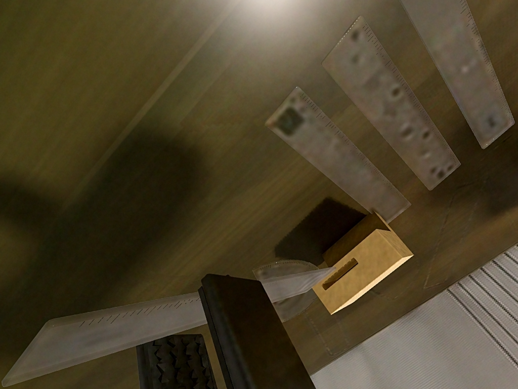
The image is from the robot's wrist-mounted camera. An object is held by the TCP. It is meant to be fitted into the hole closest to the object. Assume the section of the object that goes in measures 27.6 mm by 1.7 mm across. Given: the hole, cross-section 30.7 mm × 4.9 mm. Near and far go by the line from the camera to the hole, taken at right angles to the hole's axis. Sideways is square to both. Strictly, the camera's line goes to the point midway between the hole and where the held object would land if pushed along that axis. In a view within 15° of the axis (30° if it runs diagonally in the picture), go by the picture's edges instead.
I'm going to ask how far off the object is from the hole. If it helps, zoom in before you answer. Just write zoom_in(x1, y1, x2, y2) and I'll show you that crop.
zoom_in(250, 180, 390, 320)
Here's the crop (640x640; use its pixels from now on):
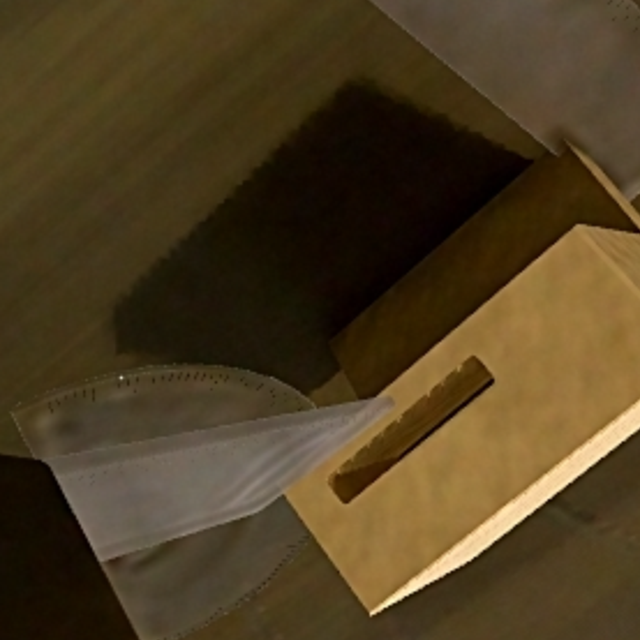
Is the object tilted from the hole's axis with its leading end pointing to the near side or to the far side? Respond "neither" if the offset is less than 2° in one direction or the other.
neither
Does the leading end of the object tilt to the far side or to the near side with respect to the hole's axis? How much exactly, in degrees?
1° to the near side
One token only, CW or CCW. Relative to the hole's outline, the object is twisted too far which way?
CW
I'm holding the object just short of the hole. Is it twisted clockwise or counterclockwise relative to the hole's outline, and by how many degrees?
Clockwise, 3 degrees.
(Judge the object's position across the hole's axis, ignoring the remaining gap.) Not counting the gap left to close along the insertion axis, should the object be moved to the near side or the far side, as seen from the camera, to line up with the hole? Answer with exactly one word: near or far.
near
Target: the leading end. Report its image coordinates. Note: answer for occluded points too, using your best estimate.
(323, 454)
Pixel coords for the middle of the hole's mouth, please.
(408, 431)
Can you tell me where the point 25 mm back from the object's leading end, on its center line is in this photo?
(245, 474)
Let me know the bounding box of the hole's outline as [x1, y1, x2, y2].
[324, 353, 497, 507]
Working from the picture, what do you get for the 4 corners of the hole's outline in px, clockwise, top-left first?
(324, 479), (474, 353), (497, 380), (344, 507)
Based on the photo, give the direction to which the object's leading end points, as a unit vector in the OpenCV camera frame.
[0.57, 0.13, 0.81]
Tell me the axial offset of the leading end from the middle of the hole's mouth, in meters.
0.0149
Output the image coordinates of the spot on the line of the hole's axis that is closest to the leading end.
(372, 440)
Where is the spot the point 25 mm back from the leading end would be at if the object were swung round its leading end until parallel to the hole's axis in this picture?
(248, 474)
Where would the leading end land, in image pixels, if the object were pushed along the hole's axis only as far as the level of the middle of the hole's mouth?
(361, 444)
